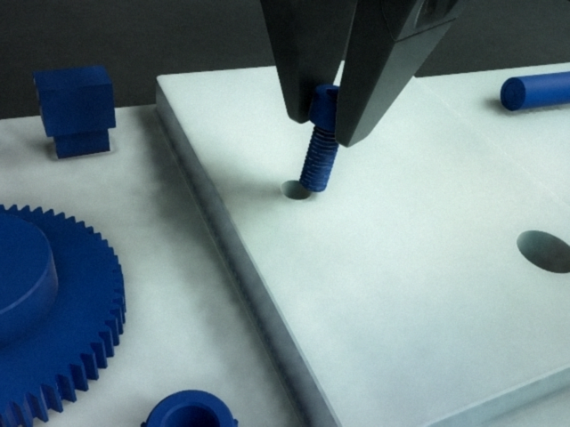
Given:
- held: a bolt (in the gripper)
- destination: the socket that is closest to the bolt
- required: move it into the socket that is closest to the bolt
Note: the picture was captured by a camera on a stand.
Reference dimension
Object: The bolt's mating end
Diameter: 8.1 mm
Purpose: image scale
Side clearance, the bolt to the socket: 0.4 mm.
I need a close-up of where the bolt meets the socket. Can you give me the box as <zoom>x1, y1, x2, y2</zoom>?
<zoom>240, 70, 380, 210</zoom>
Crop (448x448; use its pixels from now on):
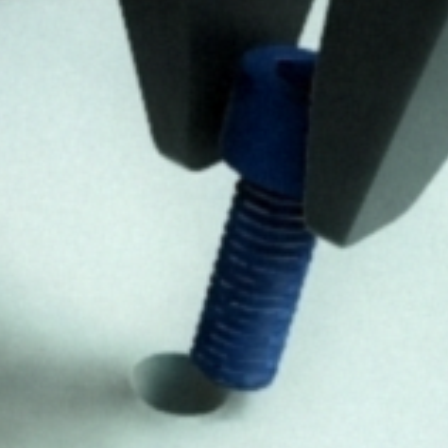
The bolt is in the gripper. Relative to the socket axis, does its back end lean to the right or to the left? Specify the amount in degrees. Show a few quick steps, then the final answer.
Bottom at (231, 367)
20 mm back along its center line: (289, 169)
If it were straight, that would be at (271, 178)
The difference has a component of 16.0 px to the right
At about 11.96 px/mm, that's 16.0 / 11.96 = 1.3 mm
Its back end leans asin(1.3 / 20) = 4° that way, so its bottom points to the left
Final answer: right, 4°
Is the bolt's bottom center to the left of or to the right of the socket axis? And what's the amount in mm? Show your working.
Bottom at (231, 367), socket at (180, 382)
Gap along the axis ≈ 2.9 mm
Pushed straight in, it lands at (226, 392)
Its miss has a component of 47.6 px to the right
Scale that way ≈ 10.88 px/mm
Offset = 47.6 / 10.88 = 4.4 mm
Final answer: right, 4.4 mm
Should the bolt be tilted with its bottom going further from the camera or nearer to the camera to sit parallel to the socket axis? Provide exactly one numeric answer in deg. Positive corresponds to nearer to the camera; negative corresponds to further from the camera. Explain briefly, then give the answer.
If it were straight, the bolt would be seen about 53° from end-on
It's seen about 60° from end-on
Its back end leans 60 - 53 = 7° further from the camera, so its bottom points nearer to the camera
Final answer: -7
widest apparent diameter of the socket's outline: 97 px
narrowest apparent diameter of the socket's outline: 60 px
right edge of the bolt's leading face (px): (275, 378)
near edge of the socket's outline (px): (173, 413)
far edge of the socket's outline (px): (186, 353)
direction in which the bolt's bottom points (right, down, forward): [-0.21, 0.80, 0.56]
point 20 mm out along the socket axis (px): (214, 197)
